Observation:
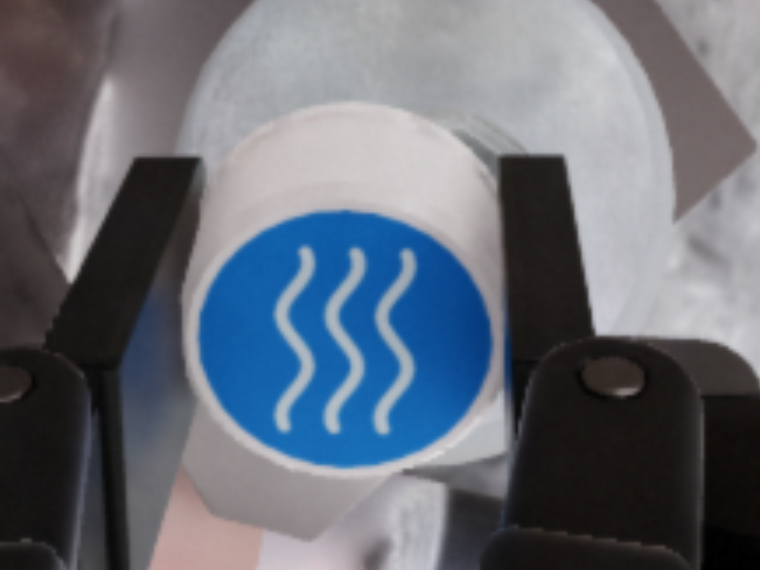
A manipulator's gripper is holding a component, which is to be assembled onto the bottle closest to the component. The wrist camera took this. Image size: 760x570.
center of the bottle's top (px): (442, 244)
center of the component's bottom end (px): (353, 247)
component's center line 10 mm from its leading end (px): (346, 313)
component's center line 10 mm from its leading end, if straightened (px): (351, 262)
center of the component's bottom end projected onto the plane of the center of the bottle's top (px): (354, 234)

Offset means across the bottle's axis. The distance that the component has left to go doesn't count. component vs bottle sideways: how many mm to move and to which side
9.2 mm, right

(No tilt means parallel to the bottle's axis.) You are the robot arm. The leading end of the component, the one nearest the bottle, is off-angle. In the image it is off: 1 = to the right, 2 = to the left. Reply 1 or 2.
1

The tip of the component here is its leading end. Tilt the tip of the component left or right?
Left

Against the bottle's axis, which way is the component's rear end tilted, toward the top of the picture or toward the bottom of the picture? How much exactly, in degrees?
26.7° down

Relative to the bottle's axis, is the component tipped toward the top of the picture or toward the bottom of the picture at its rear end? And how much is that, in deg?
26.7° down

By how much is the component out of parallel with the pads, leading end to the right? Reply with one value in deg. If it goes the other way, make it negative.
-0.4

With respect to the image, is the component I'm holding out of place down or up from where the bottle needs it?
up

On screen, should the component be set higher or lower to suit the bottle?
lower
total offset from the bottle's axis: 9.3 mm
